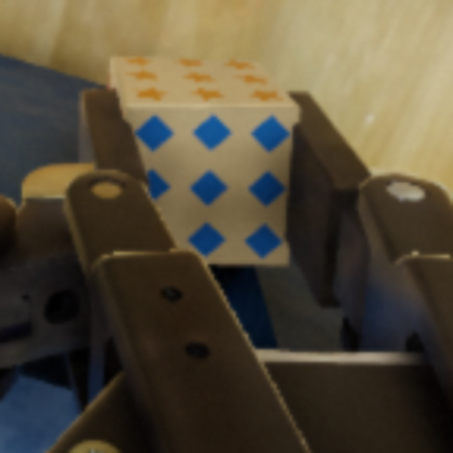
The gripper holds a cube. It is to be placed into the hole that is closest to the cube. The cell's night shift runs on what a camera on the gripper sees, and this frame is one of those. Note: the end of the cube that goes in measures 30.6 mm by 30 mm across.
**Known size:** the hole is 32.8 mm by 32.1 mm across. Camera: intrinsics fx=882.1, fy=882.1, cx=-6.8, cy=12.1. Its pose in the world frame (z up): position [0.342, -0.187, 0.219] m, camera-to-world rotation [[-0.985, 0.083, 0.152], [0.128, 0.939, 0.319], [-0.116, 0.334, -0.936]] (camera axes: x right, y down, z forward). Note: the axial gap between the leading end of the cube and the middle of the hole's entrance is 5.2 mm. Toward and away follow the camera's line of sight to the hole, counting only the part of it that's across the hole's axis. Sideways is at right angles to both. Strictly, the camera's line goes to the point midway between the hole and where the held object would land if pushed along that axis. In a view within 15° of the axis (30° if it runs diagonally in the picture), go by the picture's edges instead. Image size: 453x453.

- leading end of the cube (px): (187, 230)
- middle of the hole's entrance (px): (180, 271)
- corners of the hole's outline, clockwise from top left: (97, 201), (250, 247), (280, 356), (96, 301)
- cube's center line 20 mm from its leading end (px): (195, 132)
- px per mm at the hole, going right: 5.6
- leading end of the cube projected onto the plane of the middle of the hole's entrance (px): (178, 252)
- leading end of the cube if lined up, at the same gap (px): (190, 249)
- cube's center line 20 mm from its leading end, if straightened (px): (224, 142)
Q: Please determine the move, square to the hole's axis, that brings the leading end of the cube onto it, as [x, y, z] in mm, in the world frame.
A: [0.1, -0.1, 6.3]
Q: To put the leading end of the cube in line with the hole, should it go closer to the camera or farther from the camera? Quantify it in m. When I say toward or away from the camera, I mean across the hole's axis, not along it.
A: 0.0061 m closer
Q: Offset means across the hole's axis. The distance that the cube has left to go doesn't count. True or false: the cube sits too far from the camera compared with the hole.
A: True
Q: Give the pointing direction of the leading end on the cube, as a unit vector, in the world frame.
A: [0.14, 0.98, 0.13]
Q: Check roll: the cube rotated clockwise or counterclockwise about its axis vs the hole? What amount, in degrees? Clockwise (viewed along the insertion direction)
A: 3.6 degrees counterclockwise
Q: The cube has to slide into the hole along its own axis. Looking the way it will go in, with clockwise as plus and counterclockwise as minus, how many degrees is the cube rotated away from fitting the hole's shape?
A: -3.6°
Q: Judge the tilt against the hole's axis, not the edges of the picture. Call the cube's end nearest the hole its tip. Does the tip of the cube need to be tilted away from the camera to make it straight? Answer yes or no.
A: yes
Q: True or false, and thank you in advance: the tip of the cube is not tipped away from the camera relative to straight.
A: True
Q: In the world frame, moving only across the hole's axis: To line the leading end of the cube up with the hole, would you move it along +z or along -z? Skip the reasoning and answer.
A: +z
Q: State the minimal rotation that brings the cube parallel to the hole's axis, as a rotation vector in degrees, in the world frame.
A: [-7, 3, -15]
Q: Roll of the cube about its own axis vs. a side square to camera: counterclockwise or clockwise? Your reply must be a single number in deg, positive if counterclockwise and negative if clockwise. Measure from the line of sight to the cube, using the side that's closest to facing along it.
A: 12.4
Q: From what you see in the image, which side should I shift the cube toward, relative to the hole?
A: The right
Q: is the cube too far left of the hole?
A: yes
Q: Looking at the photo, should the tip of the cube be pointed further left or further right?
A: It should be pointed further left.
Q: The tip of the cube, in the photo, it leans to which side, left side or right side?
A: right
